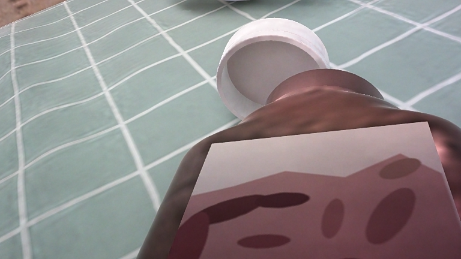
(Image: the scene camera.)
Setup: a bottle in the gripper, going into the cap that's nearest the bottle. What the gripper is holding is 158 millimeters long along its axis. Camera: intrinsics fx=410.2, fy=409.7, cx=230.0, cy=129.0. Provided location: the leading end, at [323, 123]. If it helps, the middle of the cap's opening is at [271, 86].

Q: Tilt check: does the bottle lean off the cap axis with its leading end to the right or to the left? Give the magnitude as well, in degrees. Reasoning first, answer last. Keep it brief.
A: Leading end at [323, 123]
30 mm back along its center line: [322, 194]
If it were straight, that would be at [322, 203]
The difference has a component of 1.7 px to the left
At about 4.34 px/mm, that's 1.7 / 4.34 = 0.4 mm
Its back end leans asin(0.4 / 30) = 1° that way, so its leading end points to the right
=> 1° right

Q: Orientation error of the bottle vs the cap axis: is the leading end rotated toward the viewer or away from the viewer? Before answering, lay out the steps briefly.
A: If it were straight, the bottle would be seen about 40° from end-on
It's seen about 34° from end-on
Its back end leans 40 - 34 = 6° toward the viewer, so its leading end points away from the viewer
=> away

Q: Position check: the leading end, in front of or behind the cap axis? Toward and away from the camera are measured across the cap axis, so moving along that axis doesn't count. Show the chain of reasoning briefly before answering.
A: Leading end at [323, 123], cap at [271, 86]
Gap along the axis ≈ 26.3 mm
Pushed straight in, it lands at [323, 73]
Its miss has a component of 16.6 px toward the viewer
Scale that way ≈ 2.39 px/mm
Offset = 16.6 / 2.39 = 6.9 mm
=> in front
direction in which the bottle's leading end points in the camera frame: [0.19, -0.57, 0.80]
